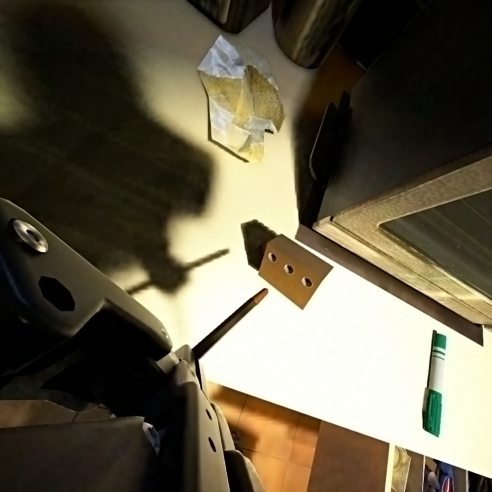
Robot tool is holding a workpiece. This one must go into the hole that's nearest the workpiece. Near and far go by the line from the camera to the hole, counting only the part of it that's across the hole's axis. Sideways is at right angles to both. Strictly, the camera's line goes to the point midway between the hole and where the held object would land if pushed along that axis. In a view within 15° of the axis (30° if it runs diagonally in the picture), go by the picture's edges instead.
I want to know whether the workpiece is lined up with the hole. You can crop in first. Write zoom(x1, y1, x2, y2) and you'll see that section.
zoom(230, 240, 330, 340)
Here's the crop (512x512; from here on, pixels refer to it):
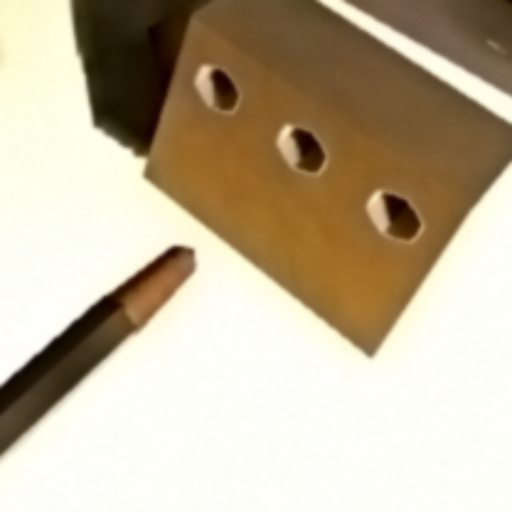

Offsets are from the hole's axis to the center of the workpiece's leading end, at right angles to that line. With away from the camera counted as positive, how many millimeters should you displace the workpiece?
4 mm

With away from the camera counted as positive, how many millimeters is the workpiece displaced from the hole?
-4 mm

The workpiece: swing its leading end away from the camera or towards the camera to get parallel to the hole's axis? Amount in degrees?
Away, 1°
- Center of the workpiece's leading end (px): (195, 248)
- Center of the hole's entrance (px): (301, 149)
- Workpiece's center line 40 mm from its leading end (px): (7, 418)
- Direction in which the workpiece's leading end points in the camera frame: [0.68, -0.42, 0.60]
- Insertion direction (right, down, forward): [0.67, -0.42, 0.61]
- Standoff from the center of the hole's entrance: 35 mm
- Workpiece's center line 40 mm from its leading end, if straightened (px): (9, 418)
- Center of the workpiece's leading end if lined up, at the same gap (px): (183, 258)
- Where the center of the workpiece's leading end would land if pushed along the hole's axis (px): (314, 139)
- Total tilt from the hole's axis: 1°
